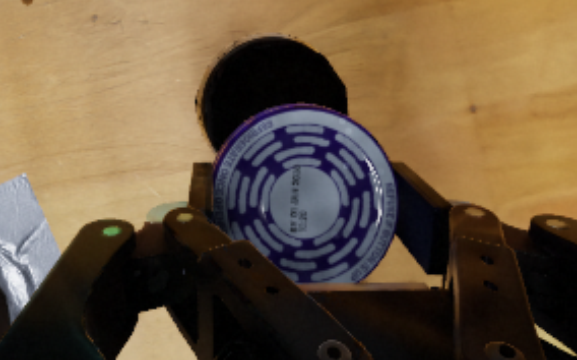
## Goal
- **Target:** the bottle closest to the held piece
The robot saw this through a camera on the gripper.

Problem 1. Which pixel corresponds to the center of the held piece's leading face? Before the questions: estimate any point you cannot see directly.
x=300, y=197

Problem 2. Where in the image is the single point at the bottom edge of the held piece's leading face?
x=300, y=292

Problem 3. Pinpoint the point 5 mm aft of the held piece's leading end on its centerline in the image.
x=302, y=200

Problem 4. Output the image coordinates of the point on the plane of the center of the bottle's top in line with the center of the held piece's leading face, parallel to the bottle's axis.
x=290, y=181

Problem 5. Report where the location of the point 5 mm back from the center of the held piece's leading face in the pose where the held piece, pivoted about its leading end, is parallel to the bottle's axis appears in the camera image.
x=302, y=201

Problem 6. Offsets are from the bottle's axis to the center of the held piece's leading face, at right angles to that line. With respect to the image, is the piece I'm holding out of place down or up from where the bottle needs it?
down

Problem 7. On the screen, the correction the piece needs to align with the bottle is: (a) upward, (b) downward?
(a) upward
